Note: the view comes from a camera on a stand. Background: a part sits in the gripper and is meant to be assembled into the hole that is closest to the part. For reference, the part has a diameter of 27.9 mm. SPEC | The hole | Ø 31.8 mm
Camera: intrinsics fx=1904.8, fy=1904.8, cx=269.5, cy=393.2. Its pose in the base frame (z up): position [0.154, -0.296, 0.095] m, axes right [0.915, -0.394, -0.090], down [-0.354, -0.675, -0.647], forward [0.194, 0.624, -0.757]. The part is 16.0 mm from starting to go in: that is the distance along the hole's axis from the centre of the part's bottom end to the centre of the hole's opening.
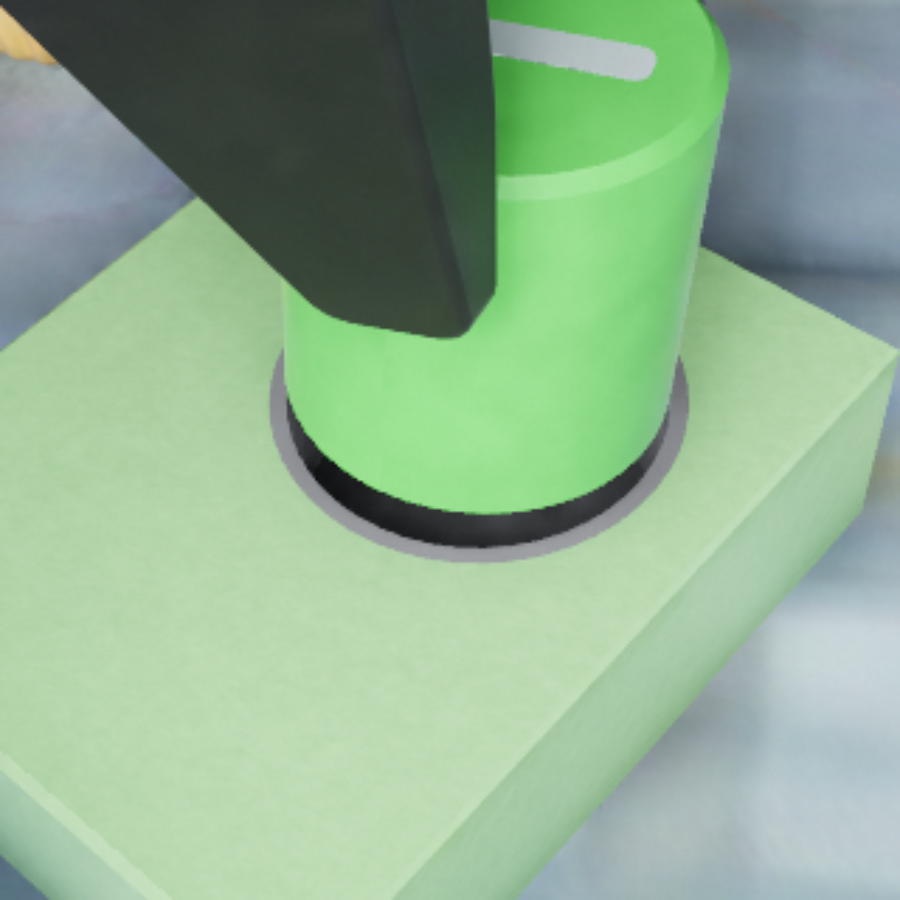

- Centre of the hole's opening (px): [476, 392]
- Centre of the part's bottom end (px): [475, 374]
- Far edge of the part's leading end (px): [473, 245]
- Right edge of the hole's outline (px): [670, 390]
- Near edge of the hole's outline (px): [478, 548]
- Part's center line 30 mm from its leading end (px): [501, 38]
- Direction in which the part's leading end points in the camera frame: [0.03, 0.68, 0.73]
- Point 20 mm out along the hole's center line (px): [474, 221]
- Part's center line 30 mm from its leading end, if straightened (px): [471, 54]
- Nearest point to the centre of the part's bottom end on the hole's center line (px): [474, 258]
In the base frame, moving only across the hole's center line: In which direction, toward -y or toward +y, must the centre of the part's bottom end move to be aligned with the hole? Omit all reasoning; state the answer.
+y
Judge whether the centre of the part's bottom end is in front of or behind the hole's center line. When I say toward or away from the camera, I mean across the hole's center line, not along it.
In front
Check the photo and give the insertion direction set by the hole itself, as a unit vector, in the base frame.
[0.00, 0.00, -1.00]
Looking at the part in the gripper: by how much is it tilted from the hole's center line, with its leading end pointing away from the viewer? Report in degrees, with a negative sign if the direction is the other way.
-3
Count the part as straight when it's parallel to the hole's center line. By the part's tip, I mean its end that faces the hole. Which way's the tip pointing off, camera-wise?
Toward the camera.
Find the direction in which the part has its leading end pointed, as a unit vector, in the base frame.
[-0.08, -0.02, -1.00]
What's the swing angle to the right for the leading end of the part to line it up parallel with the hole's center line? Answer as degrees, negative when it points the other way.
4
